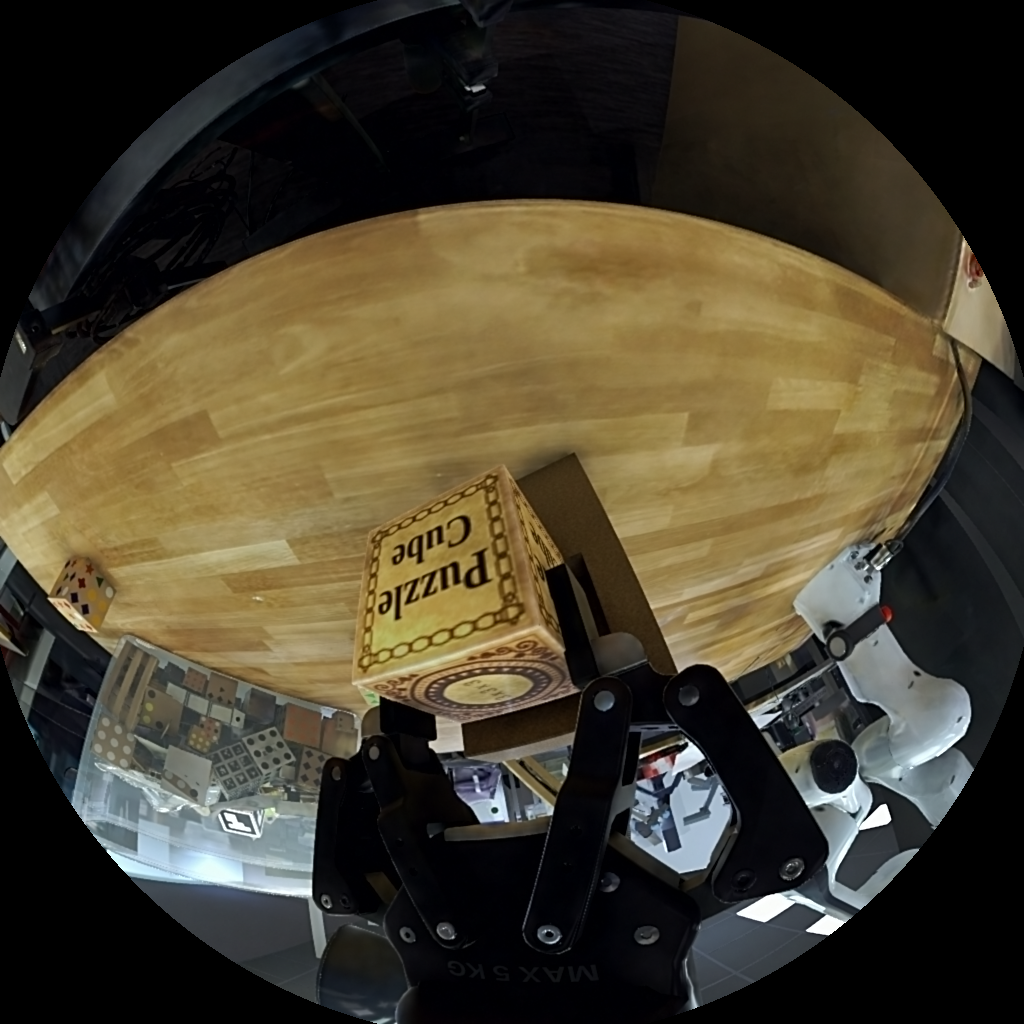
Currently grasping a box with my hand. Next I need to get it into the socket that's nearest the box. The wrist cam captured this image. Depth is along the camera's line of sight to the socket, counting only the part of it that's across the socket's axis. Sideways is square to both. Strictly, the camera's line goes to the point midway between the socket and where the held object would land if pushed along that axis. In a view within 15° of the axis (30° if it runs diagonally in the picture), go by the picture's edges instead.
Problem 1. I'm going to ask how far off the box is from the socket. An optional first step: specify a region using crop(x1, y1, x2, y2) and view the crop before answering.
crop(360, 440, 690, 770)
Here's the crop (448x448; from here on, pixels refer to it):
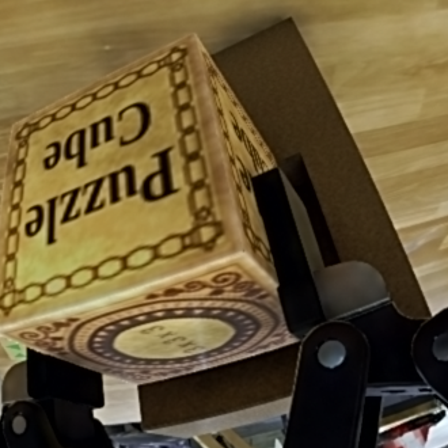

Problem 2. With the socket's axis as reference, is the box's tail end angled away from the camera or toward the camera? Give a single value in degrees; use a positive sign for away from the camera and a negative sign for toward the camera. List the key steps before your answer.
Leading end at (209, 269)
50 mm back along its center line: (114, 190)
If it were straight, that would be at (113, 188)
The difference has a component of 2.2 px toward the camera
At about 2.96 px/mm, that's 2.2 / 2.96 = 0.7 mm
Its tail end leans asin(0.7 / 50) = 1° that way, so its leading end points away from the camera
Final answer: -1

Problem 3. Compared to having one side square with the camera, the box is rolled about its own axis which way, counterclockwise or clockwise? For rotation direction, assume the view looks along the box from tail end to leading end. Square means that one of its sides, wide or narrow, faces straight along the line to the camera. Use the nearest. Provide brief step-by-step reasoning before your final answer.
Across its leading end, its midline runs from (128, 296) to (298, 235)
Square to the camera, that would run from (147, 341) to (268, 196)
So it's rolled about 36° clockwise
Final answer: clockwise

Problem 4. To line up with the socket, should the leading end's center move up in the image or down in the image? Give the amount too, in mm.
up, 7.8 mm
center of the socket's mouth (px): (239, 262)
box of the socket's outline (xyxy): [149, 151, 360, 379]
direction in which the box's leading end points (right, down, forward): [0.43, 0.61, 0.67]

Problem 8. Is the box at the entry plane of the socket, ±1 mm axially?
no
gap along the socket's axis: 10.7 mm
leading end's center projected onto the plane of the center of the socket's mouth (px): (223, 281)
